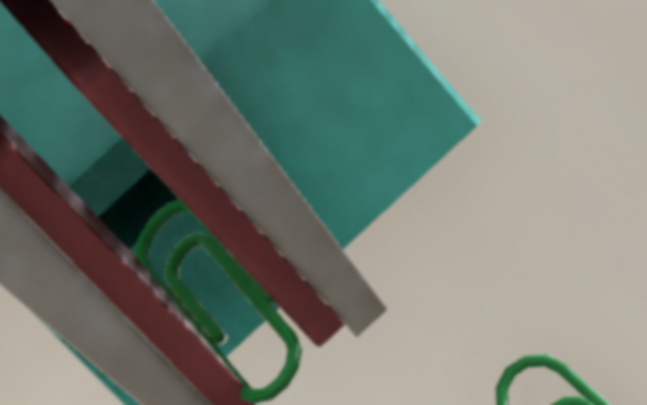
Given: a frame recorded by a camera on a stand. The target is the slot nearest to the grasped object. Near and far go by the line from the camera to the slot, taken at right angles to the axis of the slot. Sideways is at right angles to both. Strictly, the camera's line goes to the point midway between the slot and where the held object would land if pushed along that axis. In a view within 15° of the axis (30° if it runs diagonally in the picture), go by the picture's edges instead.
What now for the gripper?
Roll the grasped object 9.8° clockwise, as seen from its rear end. Move the grasped object 2.1 mm left. Then guide it straight in.
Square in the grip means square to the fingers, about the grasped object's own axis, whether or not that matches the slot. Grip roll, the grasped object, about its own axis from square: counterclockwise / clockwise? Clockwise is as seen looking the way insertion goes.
counterclockwise
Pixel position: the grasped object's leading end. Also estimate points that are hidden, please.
(152, 219)
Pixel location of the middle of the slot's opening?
(124, 223)
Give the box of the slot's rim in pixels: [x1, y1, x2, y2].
[59, 161, 189, 285]
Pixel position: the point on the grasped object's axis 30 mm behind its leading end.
(289, 379)
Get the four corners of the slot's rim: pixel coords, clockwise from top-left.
(59, 253), (159, 161), (189, 194), (90, 285)
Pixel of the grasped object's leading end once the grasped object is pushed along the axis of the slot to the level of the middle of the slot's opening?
(142, 207)
